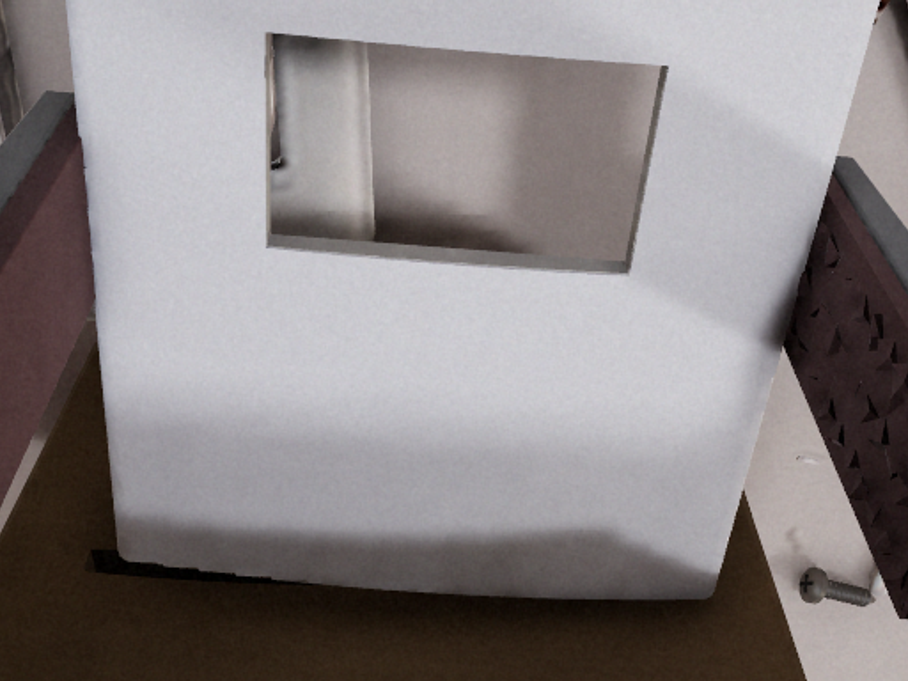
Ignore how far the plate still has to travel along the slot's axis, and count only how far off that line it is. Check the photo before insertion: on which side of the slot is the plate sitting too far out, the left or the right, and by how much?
The right, 6.4 mm
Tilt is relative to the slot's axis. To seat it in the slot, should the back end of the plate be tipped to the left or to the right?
left
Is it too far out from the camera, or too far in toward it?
Too far in toward the camera, 7.0 mm.
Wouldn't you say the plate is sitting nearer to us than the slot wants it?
Yes
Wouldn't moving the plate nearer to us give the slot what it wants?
No
